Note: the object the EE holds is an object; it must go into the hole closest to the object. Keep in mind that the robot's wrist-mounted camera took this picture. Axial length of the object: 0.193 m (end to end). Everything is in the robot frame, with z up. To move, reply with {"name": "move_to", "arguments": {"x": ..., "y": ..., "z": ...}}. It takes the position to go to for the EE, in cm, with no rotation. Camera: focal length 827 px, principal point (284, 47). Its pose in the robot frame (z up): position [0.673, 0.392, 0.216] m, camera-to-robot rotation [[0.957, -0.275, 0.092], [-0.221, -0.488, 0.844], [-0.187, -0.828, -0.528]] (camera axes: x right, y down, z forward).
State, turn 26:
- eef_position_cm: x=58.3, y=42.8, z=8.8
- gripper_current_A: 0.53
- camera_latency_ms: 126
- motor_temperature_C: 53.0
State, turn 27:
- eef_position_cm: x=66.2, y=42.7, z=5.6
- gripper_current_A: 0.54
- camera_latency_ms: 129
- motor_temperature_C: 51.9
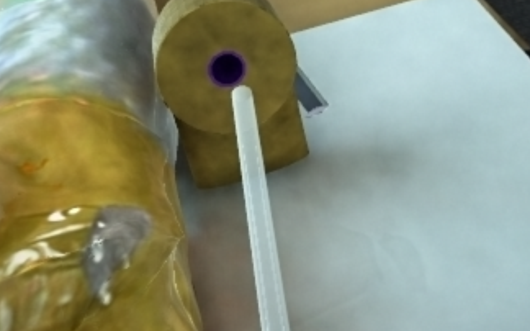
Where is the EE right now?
x=66.2, y=42.7, z=5.6
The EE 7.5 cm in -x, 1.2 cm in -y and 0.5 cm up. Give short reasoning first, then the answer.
Now at x=66.2, y=42.7, z=5.6
Move by x=-7.5, y=-1.2, z=0.5
x: 66.2 - 7.5 = 58.7
y: 42.7 - 1.2 = 41.5
z: 5.6 + 0.5 = 6.1
Answer: {"name": "move_to", "arguments": {"x": 58.7, "y": 41.5, "z": 6.1}}
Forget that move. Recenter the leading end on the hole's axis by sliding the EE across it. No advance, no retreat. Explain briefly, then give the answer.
Now at x=66.2, y=42.7, z=5.6
Move by x=-0.2, y=0.1, z=0.4
x: 66.2 - 0.2 = 66.0
y: 42.7 + 0.1 = 42.8
z: 5.6 + 0.4 = 6.0
Answer: {"name": "move_to", "arguments": {"x": 66.0, "y": 42.8, "z": 6.0}}
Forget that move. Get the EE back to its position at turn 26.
{"name": "move_to", "arguments": {"x": 58.3, "y": 42.8, "z": 8.8}}
